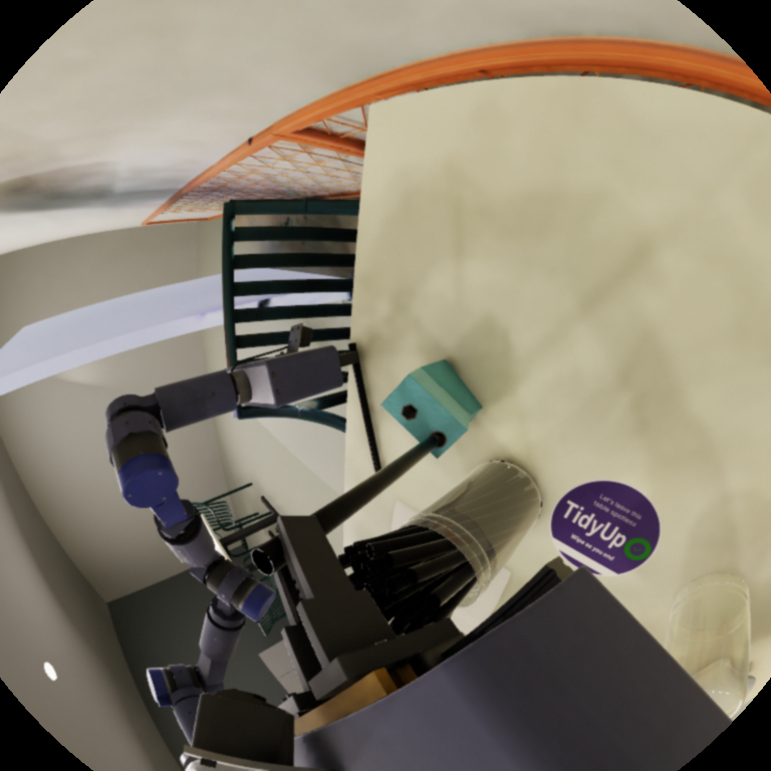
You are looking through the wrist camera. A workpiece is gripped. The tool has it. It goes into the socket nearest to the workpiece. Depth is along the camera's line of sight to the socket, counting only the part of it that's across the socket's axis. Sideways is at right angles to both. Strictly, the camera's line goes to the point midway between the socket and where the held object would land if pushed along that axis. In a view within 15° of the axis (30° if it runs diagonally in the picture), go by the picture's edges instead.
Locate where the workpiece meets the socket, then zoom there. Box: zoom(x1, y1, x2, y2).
zoom(380, 390, 490, 500)
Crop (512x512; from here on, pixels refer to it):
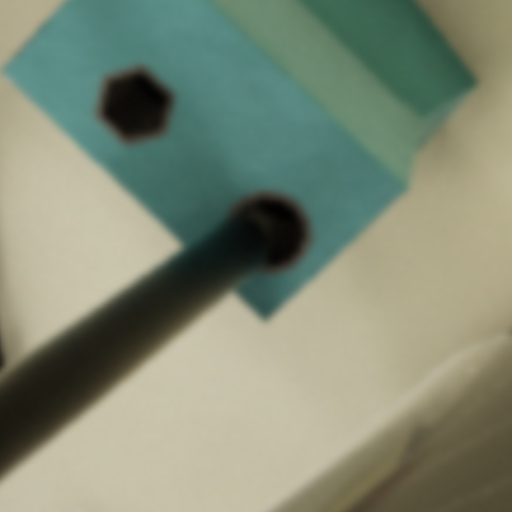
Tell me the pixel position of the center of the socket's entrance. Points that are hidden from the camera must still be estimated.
(268, 232)
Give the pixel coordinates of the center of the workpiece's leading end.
(239, 245)
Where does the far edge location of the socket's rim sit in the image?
(253, 263)
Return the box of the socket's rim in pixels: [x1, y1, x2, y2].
[232, 198, 304, 266]
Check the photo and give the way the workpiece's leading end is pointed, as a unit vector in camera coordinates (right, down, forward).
[0.43, -0.08, 0.90]
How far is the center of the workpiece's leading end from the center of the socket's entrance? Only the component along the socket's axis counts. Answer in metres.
Hard to tell at this size: about 0.0000 to 0.0150 m. A closer look would settle it.
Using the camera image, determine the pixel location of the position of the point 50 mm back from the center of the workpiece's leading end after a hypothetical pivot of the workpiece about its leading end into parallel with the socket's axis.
(188, 348)
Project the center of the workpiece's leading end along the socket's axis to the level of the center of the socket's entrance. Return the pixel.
(242, 241)
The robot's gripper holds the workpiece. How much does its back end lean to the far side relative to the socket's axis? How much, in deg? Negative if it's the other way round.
-1
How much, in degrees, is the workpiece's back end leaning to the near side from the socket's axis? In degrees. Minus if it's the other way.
1
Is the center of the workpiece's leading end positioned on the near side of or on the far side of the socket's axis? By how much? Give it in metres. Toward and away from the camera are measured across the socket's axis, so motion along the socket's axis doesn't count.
Far side, 0.0037 m
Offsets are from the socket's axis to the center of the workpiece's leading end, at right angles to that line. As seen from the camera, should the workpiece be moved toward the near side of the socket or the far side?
near
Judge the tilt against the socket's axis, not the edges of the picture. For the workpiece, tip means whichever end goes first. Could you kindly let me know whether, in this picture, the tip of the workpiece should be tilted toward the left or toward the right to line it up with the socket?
The tip should be tilted toward the left.
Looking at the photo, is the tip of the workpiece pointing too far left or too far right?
It's pointing too far right.
